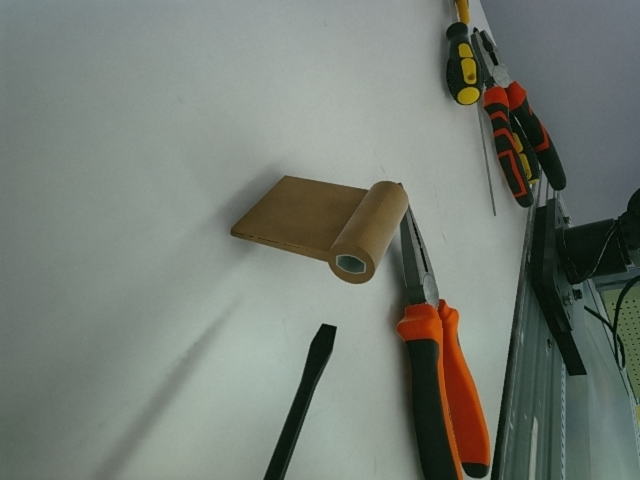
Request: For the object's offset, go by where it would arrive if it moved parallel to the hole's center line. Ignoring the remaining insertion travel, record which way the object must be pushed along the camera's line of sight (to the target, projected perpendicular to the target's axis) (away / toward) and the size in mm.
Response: Toward, 13.8 mm
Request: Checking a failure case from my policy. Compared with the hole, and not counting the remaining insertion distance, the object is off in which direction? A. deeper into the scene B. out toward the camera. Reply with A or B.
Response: A
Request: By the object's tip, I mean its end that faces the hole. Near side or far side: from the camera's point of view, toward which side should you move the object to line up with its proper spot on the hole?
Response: Near side
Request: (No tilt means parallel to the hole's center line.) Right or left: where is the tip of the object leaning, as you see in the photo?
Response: left
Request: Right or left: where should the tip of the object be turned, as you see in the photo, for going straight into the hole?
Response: right
